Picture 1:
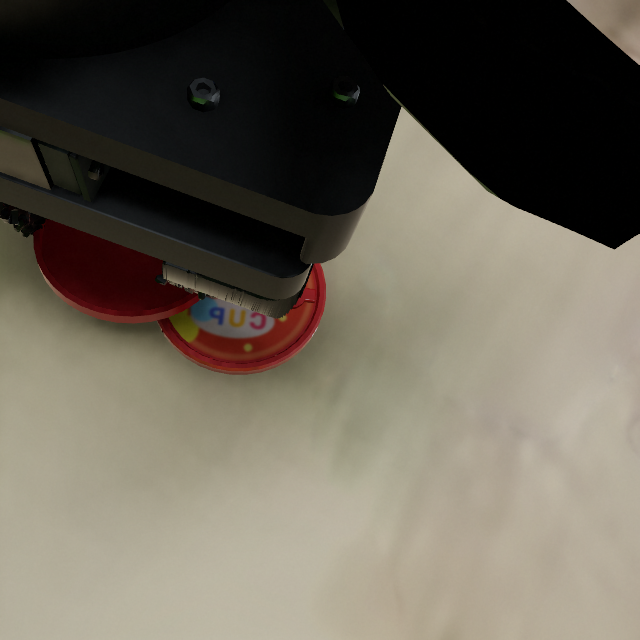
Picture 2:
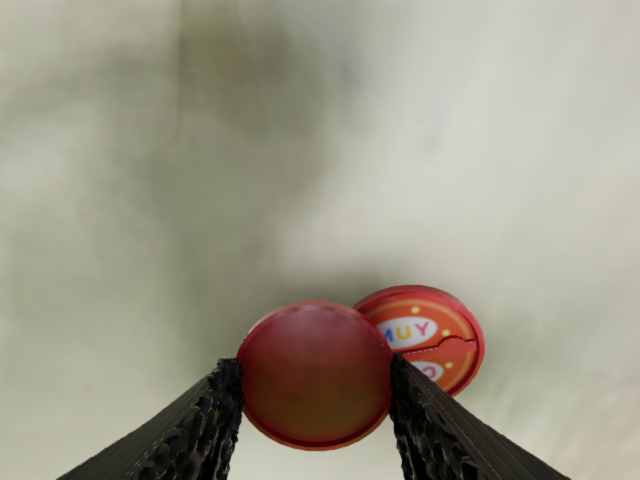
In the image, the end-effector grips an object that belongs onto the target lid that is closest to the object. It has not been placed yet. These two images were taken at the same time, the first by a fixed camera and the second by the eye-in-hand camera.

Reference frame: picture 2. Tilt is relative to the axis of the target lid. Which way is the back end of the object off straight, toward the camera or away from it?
Toward the camera, by 9°.

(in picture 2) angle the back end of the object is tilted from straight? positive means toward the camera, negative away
+9°

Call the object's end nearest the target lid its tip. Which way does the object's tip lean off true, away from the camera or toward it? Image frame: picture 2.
Away

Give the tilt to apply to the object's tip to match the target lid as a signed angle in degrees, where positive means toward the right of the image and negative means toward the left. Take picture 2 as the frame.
+2°

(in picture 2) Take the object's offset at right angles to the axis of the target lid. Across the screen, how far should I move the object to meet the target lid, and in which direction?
30.3 mm to the right

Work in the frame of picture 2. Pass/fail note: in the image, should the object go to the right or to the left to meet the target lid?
To the right
